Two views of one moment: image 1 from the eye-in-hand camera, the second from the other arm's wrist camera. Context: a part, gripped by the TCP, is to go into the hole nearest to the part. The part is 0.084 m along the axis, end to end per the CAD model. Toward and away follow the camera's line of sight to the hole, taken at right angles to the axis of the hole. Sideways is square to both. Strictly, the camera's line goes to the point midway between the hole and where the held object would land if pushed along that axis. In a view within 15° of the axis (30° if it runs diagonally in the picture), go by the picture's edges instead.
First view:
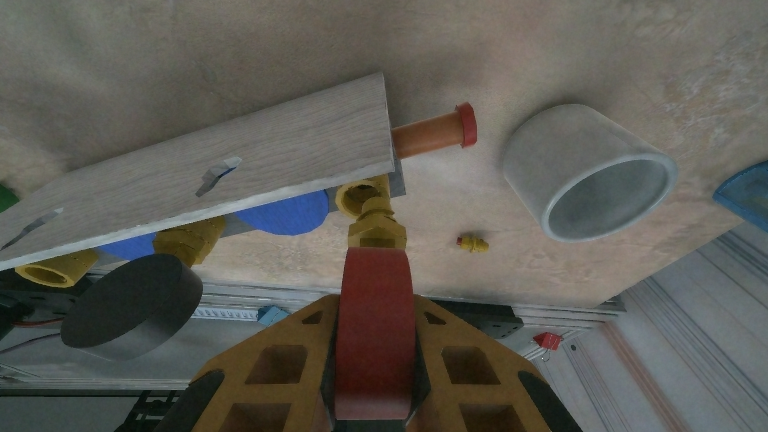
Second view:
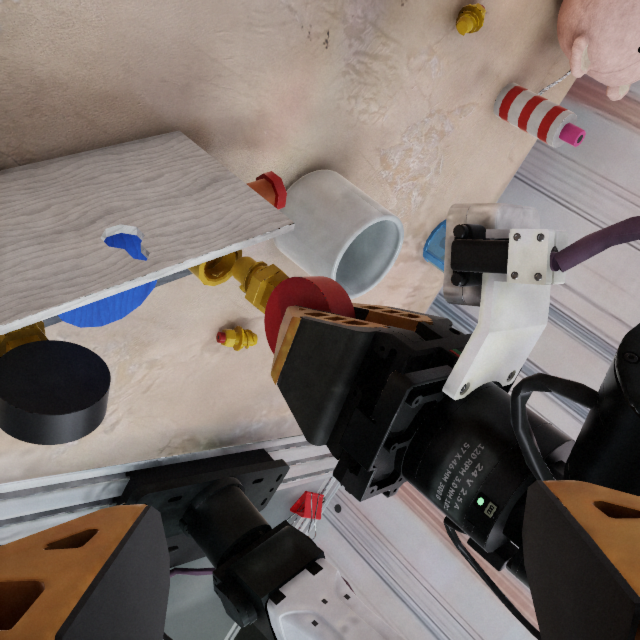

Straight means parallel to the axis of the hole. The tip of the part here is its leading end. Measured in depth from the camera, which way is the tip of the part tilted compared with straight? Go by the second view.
Away from the camera
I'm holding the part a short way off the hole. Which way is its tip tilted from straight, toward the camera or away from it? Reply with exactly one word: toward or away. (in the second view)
away
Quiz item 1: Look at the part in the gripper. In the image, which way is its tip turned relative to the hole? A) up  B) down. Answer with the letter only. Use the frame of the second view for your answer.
B
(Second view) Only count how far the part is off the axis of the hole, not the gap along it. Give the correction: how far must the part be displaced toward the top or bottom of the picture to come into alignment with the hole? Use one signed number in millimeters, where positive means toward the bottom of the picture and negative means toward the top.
+6.8 mm
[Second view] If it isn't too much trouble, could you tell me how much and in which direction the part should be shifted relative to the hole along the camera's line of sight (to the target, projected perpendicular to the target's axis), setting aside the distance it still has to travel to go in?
4.5 mm toward the camera
